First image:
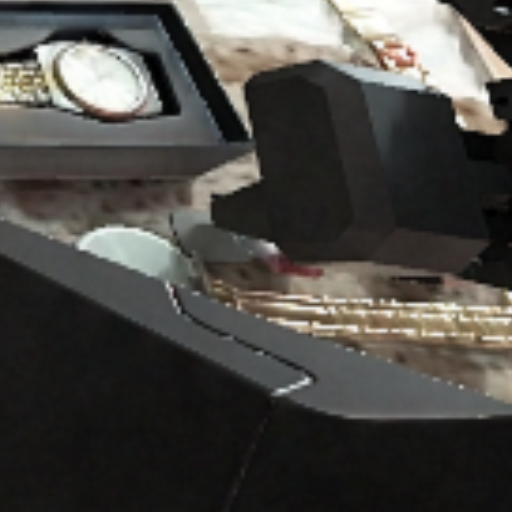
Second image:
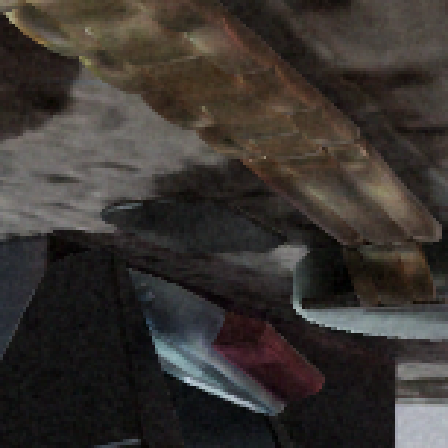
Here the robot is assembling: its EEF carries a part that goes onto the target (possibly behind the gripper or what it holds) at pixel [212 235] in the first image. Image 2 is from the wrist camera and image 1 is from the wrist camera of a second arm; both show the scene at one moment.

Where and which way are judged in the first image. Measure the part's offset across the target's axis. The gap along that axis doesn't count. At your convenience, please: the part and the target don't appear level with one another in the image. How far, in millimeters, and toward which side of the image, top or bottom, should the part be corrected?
Toward the top, 6.4 mm
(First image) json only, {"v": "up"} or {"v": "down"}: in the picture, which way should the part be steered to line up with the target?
{"v": "up"}
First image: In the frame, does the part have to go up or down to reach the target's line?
It has to go up in the frame.
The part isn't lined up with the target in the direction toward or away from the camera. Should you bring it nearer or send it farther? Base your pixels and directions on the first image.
Nearer
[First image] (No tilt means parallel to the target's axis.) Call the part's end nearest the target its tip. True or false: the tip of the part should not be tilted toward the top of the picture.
False
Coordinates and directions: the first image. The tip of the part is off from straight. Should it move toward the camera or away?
away
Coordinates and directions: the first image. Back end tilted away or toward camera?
away
